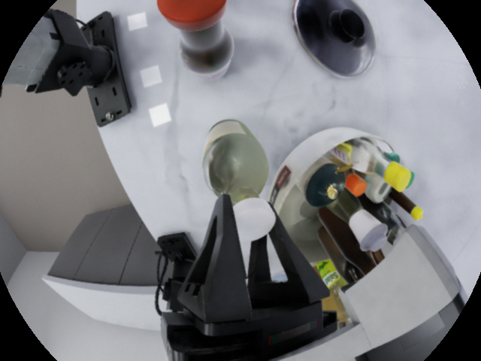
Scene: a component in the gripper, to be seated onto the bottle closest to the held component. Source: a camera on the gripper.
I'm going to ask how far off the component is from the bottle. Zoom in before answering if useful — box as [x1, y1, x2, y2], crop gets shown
[180, 150, 280, 250]
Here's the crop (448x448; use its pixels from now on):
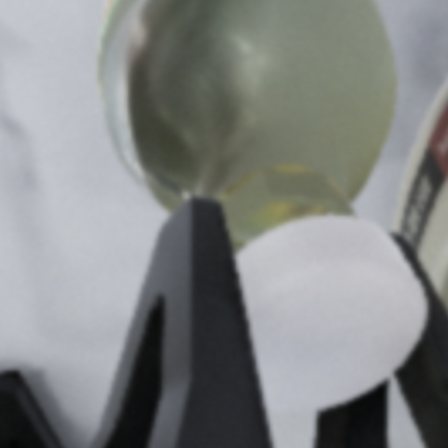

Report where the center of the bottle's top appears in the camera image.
x=287, y=257

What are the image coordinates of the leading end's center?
x=305, y=292

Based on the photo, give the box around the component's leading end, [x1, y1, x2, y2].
[205, 210, 400, 363]

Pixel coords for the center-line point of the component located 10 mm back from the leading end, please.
x=326, y=339

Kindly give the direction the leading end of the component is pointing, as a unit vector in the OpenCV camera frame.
[-0.26, -0.52, 0.81]

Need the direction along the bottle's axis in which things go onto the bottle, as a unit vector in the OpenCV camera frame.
[-0.12, -0.48, 0.87]

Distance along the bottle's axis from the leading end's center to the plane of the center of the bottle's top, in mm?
12.4 mm

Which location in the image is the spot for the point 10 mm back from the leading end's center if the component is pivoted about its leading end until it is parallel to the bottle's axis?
x=316, y=337

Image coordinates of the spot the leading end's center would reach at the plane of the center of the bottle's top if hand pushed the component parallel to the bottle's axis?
x=293, y=245

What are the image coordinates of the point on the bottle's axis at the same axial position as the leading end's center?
x=299, y=305

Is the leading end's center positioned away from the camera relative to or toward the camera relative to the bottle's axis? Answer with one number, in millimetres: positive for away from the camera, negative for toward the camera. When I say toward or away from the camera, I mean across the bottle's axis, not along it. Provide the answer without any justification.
-2.2

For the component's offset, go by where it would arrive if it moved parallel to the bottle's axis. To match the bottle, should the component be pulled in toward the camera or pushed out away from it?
Pushed out

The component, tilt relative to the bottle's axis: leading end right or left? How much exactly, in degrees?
7 degrees left
